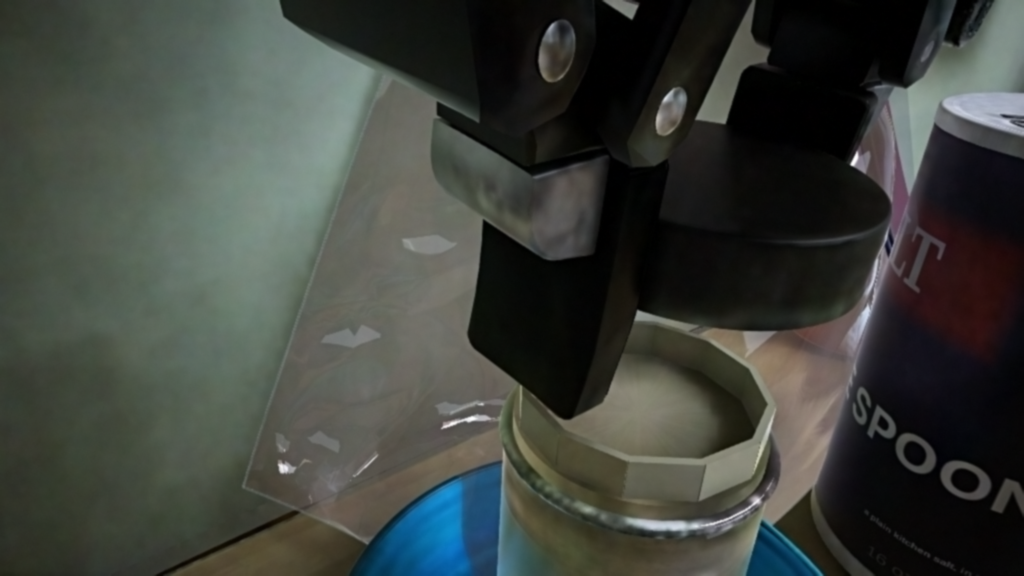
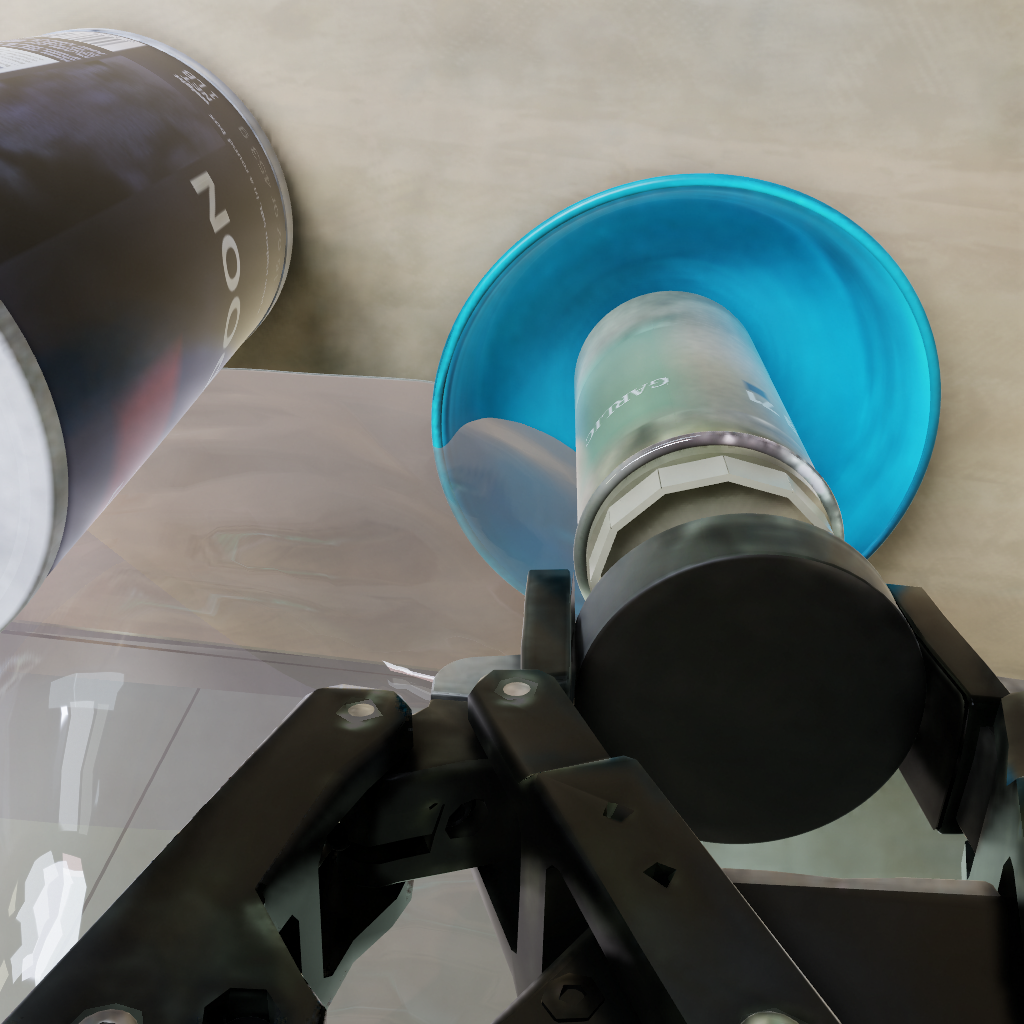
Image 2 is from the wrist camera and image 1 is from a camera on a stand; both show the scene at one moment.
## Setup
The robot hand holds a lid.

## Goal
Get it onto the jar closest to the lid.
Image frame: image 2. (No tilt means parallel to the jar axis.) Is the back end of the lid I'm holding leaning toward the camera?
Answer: Yes.
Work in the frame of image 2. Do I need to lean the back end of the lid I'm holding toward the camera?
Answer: No.
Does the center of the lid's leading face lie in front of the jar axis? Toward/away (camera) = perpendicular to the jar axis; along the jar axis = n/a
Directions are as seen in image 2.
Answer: yes
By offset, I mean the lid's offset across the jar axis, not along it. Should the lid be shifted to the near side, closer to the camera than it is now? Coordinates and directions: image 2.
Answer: No
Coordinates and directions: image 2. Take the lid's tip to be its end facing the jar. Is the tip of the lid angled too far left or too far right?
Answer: Too far left
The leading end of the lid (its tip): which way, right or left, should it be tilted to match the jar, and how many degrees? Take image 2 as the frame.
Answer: Right, 2°
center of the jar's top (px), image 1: (643, 380)
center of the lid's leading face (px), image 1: (691, 241)
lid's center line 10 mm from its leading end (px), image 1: (706, 180)
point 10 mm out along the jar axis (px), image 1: (651, 330)
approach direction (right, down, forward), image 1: [-0.05, 0.89, 0.45]
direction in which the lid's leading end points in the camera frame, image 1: [-0.09, 0.86, 0.50]
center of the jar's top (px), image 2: (714, 585)
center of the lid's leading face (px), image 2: (733, 661)
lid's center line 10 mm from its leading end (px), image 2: (744, 700)
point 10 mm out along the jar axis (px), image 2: (722, 617)
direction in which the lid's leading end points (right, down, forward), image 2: [0.03, -0.41, 0.91]
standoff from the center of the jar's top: 27 mm
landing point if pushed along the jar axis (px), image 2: (710, 567)
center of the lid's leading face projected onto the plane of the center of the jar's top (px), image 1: (665, 387)
